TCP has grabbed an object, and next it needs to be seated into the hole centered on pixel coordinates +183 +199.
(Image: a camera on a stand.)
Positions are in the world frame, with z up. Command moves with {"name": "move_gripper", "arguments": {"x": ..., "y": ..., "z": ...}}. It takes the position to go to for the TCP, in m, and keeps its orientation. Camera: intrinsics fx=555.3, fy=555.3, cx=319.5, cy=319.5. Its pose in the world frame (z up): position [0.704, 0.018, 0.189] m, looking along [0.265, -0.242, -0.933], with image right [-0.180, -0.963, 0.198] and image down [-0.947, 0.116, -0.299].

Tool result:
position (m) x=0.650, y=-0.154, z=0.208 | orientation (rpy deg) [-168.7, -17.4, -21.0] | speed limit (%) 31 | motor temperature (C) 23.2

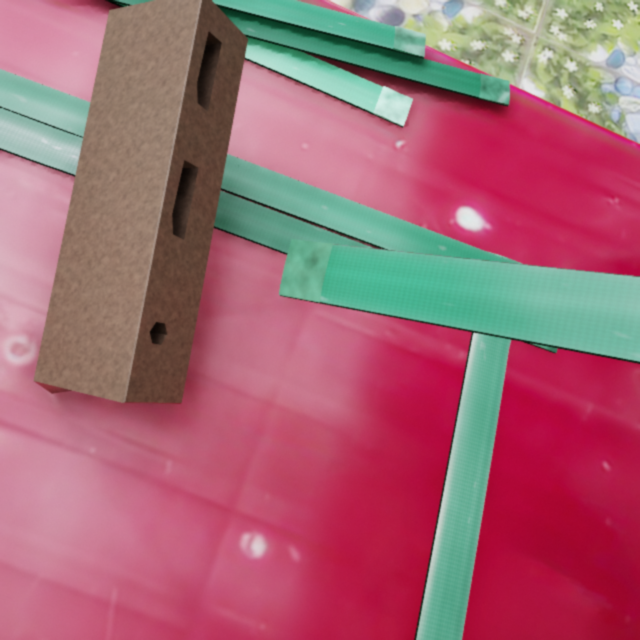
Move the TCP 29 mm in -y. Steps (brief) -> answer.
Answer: Now at x=0.650, y=-0.154, z=0.208
Move by x=0.000, y=-0.029, z=0.000
x: 0.650 + 0.000 = 0.650
y: -0.154 - 0.029 = -0.183
z: 0.208 + 0.000 = 0.208
Final answer: {"name": "move_gripper", "arguments": {"x": 0.650, "y": -0.183, "z": 0.208}}

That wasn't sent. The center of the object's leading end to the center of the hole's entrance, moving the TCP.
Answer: {"name": "move_gripper", "arguments": {"x": 0.673, "y": -0.130, "z": 0.206}}
